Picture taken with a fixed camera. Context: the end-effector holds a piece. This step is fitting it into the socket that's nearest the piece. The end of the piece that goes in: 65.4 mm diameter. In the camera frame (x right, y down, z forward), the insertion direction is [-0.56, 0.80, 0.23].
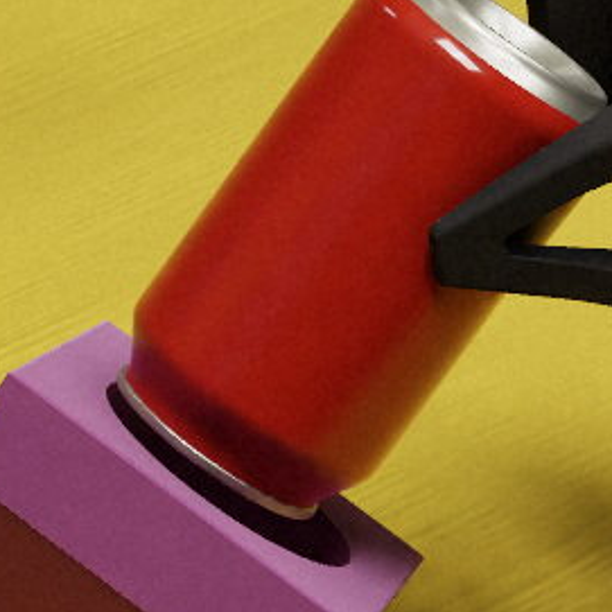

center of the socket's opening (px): [228, 473]
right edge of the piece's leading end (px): [310, 518]
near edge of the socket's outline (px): [208, 502]
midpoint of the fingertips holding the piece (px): [369, 184]
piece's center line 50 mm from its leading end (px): [342, 268]
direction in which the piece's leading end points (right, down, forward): [-0.56, 0.80, 0.22]
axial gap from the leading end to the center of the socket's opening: 2.3 mm
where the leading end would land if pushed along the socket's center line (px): [206, 455]
